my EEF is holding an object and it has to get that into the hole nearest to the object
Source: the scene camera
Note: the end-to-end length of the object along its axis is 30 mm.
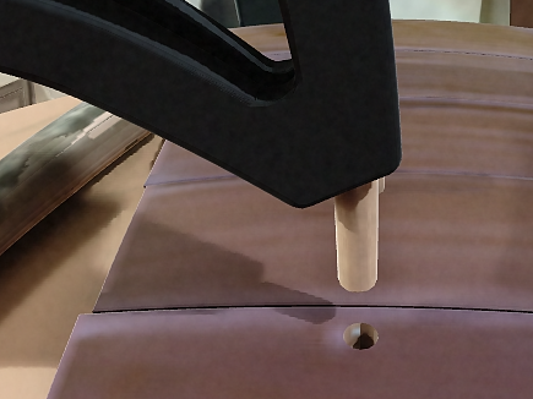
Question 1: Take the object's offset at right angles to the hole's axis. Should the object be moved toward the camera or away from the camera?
toward the camera
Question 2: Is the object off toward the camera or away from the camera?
away from the camera
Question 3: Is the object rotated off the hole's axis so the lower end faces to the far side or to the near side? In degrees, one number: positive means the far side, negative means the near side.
-4
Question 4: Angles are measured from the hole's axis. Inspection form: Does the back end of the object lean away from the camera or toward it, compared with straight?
The back end leans 4° away from the camera.
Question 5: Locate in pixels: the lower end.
(357, 282)
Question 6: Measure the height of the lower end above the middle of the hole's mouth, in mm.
8
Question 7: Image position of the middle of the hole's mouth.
(360, 335)
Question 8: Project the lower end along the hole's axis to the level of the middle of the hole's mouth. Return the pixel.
(357, 320)
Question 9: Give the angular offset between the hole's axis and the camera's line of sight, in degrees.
40
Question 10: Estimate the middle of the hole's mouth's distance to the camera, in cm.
8.4 cm
